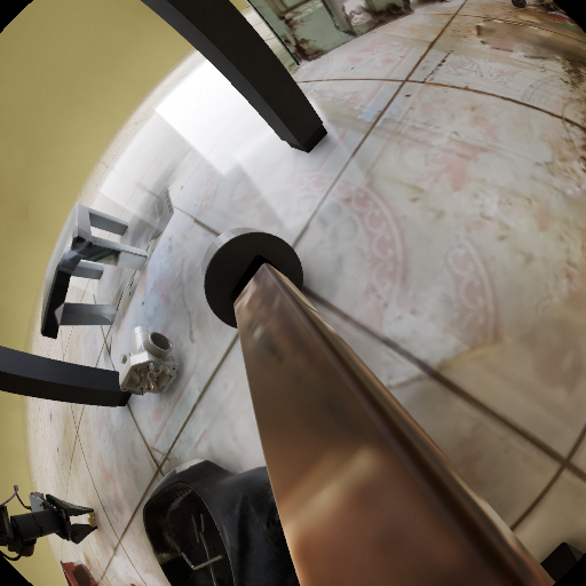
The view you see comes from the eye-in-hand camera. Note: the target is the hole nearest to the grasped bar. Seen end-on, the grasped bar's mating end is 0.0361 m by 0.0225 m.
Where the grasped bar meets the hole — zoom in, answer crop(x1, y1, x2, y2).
crop(210, 210, 430, 430)
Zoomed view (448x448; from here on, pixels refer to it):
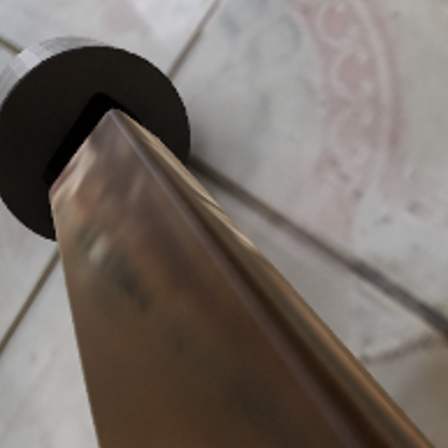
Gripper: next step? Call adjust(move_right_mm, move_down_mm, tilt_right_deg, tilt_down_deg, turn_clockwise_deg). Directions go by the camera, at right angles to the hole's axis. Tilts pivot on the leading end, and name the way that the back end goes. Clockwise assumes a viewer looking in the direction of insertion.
adjust(-0.3, -2.2, 6, 0, -2)
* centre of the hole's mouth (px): (94, 151)
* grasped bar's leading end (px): (105, 169)
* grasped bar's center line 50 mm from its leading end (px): (136, 235)
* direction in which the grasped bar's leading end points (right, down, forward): [-0.25, -0.31, 0.92]
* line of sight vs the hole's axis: 21°
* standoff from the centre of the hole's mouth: 13.6 mm
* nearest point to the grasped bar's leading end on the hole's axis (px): (104, 162)
